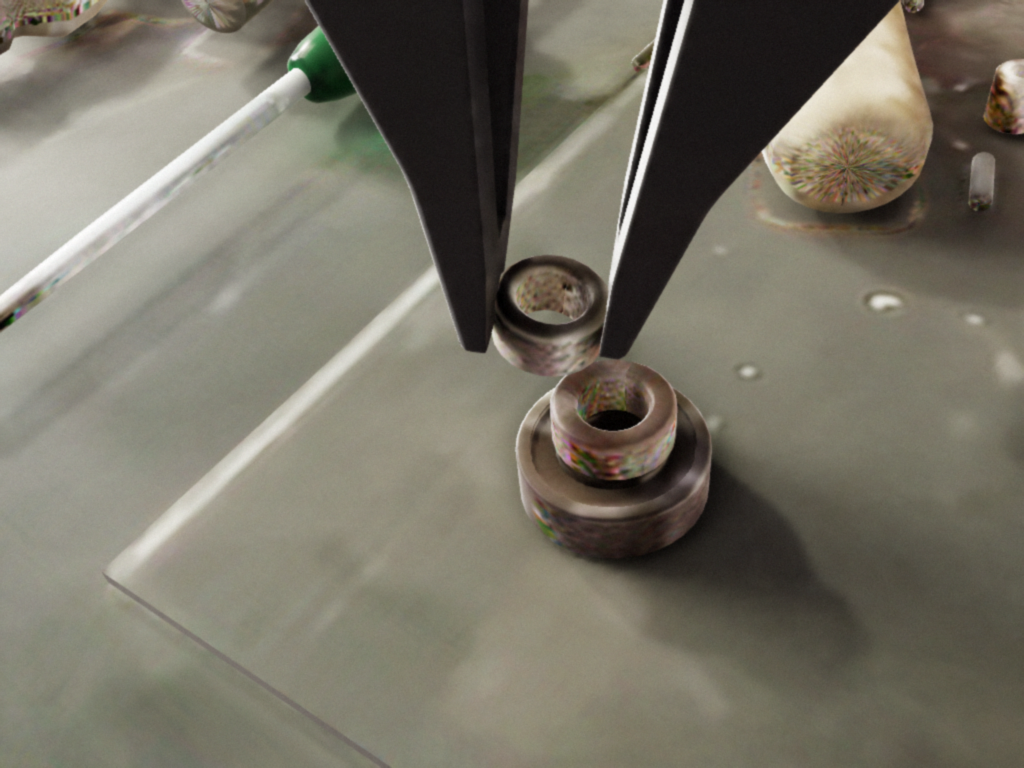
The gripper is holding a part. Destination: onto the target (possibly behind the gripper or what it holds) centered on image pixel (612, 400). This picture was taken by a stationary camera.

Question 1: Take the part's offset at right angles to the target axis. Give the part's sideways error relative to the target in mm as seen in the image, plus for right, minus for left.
-9.0 mm
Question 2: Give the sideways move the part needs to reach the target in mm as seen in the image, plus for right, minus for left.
+9.0 mm
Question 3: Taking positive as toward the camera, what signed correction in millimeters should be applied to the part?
+1.2 mm
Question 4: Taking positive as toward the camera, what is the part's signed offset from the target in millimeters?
-1.2 mm
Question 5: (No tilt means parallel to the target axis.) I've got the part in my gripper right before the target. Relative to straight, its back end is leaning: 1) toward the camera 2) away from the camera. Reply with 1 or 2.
1
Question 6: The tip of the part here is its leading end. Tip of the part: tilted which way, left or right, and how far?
8° to the left
